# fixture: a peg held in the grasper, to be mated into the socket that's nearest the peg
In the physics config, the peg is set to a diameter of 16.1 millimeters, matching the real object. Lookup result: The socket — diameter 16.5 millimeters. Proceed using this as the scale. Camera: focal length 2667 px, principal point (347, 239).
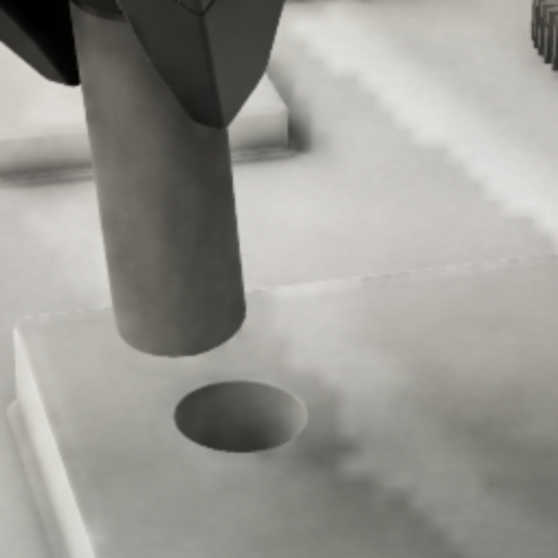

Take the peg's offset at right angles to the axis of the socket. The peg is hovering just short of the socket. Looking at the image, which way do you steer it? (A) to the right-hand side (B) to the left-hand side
A
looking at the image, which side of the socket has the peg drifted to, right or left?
left
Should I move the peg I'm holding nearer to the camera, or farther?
I should move it farther.
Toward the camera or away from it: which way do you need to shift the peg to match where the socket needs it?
Away
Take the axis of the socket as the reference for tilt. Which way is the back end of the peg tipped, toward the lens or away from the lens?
Toward the lens
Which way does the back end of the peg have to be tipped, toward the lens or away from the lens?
Away from the lens
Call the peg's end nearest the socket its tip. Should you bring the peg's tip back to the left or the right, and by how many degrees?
The left, 5°
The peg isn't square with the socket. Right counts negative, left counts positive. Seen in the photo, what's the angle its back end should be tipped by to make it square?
-5°
